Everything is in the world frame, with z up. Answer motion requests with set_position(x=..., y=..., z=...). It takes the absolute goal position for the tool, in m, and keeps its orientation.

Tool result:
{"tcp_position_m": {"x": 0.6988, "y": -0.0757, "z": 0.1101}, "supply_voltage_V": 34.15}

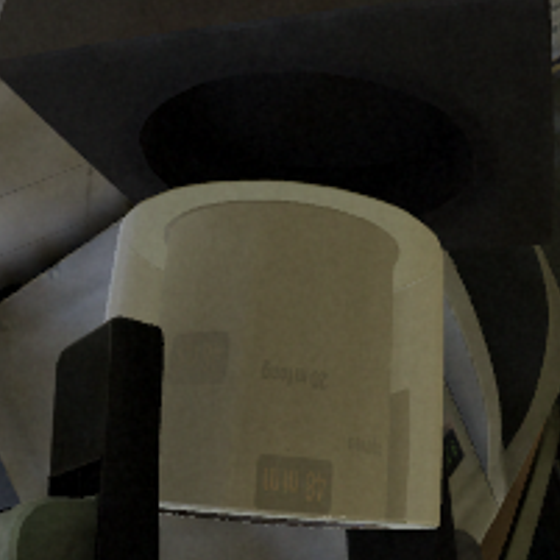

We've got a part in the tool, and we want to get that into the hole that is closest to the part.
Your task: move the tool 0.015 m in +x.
set_position(x=0.7138, y=-0.0757, z=0.1101)
